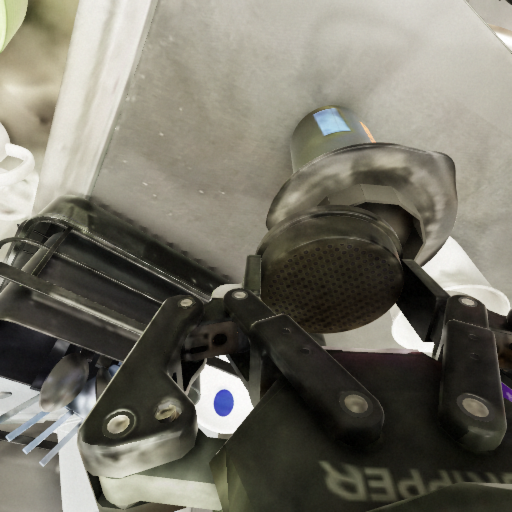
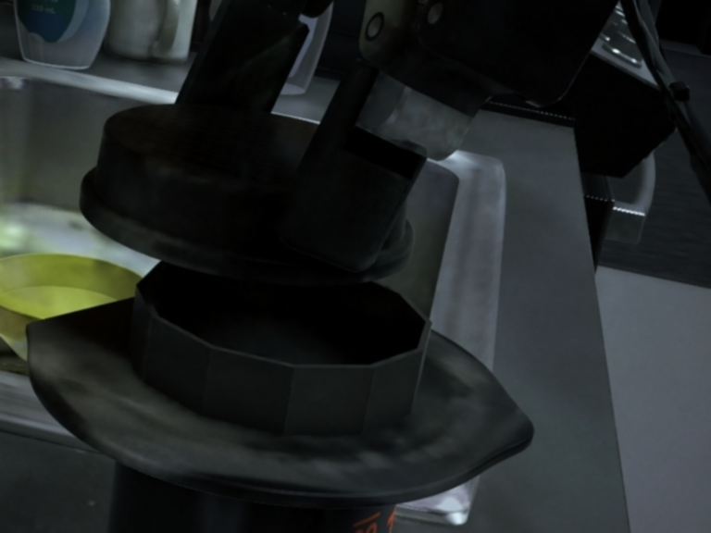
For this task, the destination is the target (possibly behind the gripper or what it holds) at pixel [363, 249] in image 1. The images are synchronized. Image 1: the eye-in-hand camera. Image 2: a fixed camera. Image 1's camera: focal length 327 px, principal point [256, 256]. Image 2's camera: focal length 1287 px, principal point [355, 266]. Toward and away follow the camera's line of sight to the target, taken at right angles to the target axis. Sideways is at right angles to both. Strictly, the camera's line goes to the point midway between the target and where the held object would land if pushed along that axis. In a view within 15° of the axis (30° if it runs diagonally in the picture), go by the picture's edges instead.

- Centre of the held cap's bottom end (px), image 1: [325, 265]
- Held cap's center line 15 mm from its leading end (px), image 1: [329, 287]
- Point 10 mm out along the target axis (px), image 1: [367, 262]
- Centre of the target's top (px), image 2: [286, 304]
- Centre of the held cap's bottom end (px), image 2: [248, 224]
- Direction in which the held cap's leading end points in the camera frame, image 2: [-0.17, 0.93, 0.33]
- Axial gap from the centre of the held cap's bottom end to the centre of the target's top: 10.2 mm
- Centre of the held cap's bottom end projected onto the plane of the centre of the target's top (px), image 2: [242, 266]
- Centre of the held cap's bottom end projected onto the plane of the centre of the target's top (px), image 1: [322, 252]
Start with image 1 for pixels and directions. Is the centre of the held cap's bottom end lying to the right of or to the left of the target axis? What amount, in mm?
Left, 20.7 mm
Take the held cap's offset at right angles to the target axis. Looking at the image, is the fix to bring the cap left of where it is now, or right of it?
The fix is to bring it right.
